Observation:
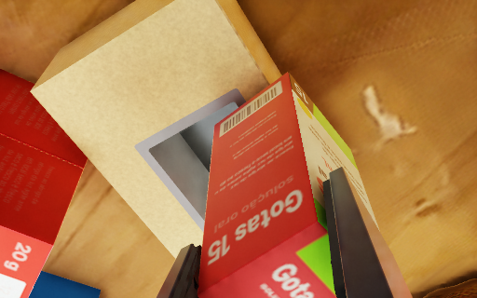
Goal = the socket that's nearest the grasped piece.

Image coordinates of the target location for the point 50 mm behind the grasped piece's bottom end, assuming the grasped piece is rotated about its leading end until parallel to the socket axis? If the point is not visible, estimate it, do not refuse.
x=300, y=221
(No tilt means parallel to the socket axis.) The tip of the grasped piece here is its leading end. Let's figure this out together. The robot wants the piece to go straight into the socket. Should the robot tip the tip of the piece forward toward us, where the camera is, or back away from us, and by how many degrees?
Forward toward us, 1.9 degrees.
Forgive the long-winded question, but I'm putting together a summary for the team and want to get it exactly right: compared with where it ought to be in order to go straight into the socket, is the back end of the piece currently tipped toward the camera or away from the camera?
Toward
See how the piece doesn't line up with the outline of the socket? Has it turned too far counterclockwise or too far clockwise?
counterclockwise
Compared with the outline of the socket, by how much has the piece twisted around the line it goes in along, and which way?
Anticlockwise, 7.5°.
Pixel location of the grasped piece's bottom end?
x=283, y=137
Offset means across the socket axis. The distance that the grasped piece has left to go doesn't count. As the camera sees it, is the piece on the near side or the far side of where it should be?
the near side
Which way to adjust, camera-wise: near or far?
Far.
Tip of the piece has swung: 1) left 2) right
2
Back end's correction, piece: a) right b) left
a
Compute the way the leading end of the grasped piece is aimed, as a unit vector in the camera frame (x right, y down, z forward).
[0.01, -0.47, 0.88]
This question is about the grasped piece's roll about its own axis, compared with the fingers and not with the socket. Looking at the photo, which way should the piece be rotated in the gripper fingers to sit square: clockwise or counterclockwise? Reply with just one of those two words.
clockwise
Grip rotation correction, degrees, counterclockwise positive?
-7.1°
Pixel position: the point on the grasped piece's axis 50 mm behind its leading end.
x=294, y=217
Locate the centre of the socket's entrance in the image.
x=221, y=169
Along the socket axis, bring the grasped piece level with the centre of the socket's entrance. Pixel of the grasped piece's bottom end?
x=282, y=134
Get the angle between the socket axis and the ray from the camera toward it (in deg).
31.9°
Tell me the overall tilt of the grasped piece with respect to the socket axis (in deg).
2.6°
